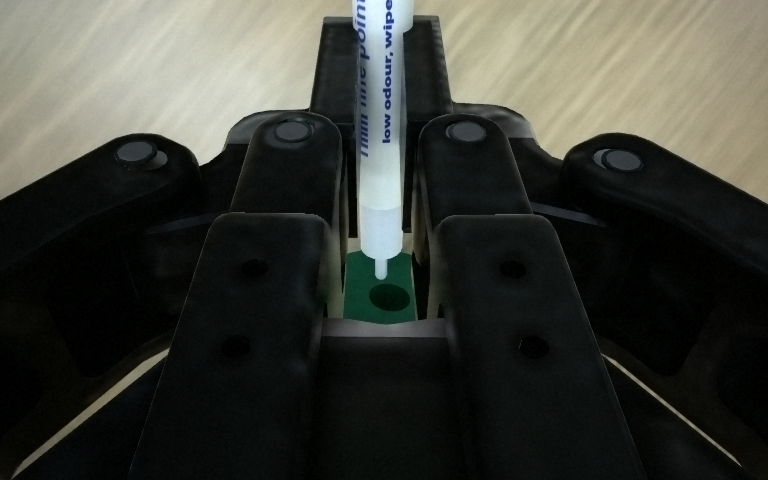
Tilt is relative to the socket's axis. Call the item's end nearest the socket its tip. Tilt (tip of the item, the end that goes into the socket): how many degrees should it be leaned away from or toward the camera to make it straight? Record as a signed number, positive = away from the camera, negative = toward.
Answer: -5.6°

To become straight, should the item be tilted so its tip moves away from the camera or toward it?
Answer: It should be tilted so its tip moves toward the camera.

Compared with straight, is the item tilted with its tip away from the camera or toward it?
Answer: It's tilted with its tip away from the camera.

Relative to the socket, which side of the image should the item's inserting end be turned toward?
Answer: Left

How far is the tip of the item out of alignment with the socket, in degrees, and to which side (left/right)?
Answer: 6.6 degrees, right

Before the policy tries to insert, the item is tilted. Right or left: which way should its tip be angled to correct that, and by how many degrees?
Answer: Left, 6.6 degrees

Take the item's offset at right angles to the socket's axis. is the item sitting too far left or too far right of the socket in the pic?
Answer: too far left

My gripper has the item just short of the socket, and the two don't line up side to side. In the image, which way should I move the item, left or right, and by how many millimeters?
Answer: Right, 3 mm

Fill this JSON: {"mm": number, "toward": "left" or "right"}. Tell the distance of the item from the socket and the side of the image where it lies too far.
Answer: {"mm": 3, "toward": "left"}

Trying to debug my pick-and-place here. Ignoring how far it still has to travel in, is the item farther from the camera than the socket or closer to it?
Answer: Farther

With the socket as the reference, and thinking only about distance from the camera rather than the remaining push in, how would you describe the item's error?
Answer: Further from the camera than the target
